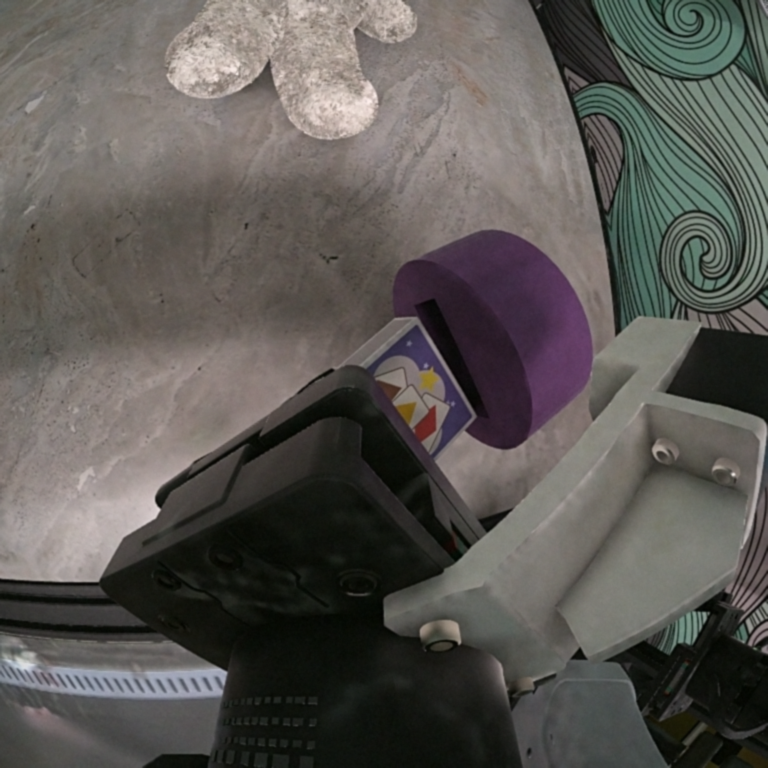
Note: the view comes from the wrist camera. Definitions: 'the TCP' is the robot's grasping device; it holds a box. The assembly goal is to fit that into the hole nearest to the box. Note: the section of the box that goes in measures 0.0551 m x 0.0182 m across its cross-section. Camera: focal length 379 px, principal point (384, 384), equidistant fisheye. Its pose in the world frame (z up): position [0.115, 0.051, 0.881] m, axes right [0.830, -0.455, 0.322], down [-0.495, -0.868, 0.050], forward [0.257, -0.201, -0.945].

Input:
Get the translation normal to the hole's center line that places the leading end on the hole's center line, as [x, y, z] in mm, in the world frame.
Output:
[0.0, -0.6, 0.2]

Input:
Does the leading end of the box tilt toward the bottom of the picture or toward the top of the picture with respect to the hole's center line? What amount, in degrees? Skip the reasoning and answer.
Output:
Up, 11 degrees

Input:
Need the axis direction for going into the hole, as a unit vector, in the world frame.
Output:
[1.00, 0.00, 0.00]

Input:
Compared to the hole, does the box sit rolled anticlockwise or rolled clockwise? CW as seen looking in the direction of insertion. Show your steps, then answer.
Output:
Across its leading end, its midline runs from (406, 316) to (465, 412)
Matched to the hole, that would run from (401, 317) to (471, 413)
So it's rolled about 9° clockwise
So: Clockwise
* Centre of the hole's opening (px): (452, 360)
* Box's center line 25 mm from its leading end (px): (399, 405)
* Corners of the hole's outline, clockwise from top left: (413, 305), (434, 298), (490, 418), (465, 413)
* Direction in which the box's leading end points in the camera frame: [0.71, -0.65, 0.29]
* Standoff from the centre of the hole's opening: 7.3 mm
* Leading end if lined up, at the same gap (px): (439, 368)
